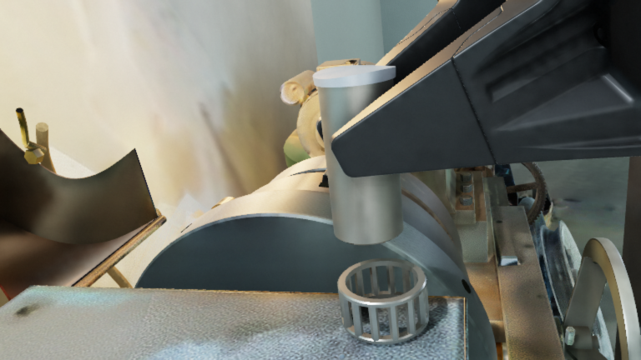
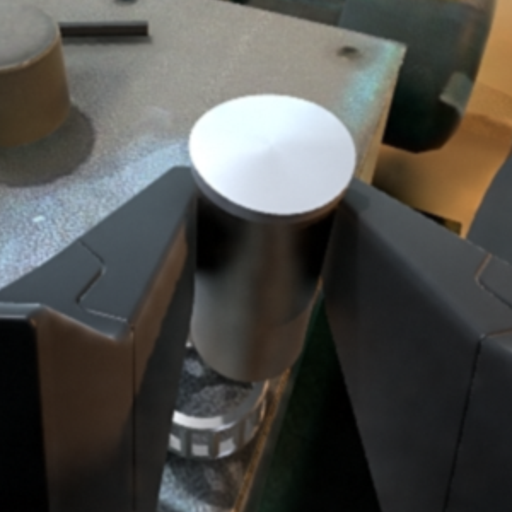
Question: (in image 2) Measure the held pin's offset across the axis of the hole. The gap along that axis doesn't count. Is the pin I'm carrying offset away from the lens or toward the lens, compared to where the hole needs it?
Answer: It's offset away from the lens.
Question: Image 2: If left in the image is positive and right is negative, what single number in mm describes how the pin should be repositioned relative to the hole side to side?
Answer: +7.7 mm
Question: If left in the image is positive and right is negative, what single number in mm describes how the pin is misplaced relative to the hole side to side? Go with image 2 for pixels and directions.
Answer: -7.7 mm
